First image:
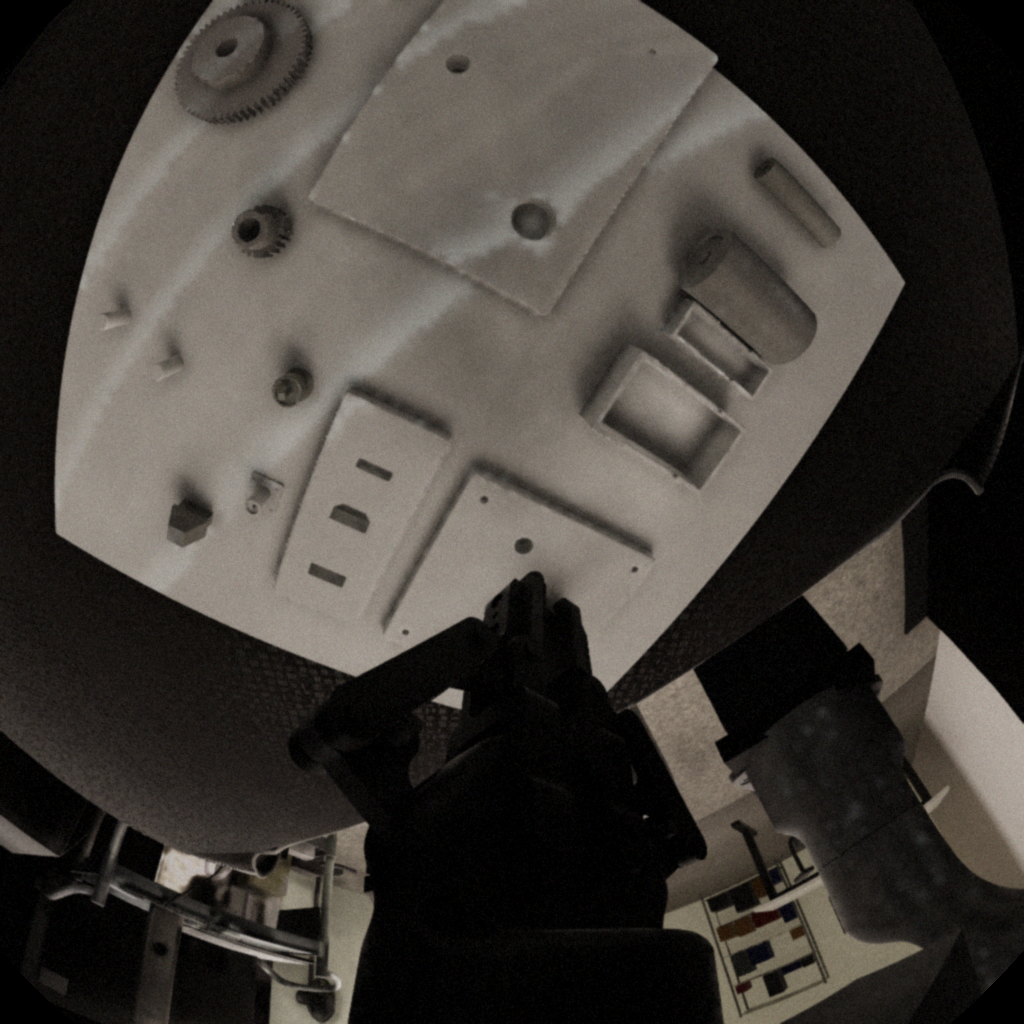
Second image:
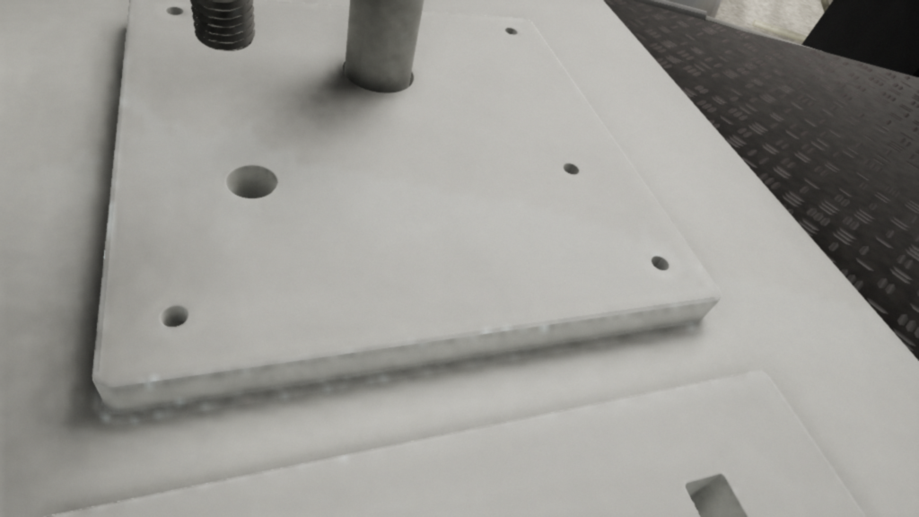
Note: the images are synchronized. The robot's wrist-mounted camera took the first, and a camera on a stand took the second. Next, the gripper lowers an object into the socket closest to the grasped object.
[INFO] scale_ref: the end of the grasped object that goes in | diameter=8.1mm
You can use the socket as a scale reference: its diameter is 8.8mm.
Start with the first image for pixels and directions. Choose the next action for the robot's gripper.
Tilt the object's tail end 5° right and 5° farther from the camera, pivoting on its leading end. Move the object 0.9 mm left and 2.2 mm farther from the camera. Then slide it straight in.
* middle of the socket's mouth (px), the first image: (523, 546)
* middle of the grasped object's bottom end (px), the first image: (534, 578)
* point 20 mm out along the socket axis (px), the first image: (529, 570)
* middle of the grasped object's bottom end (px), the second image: (225, 35)
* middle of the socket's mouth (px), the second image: (252, 181)
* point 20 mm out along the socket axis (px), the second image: (245, 89)
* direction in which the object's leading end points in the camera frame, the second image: [-0.24, 0.54, 0.80]
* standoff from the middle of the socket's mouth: 29.8 mm
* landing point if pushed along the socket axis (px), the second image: (239, 184)
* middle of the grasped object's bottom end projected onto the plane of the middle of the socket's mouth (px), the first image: (524, 541)
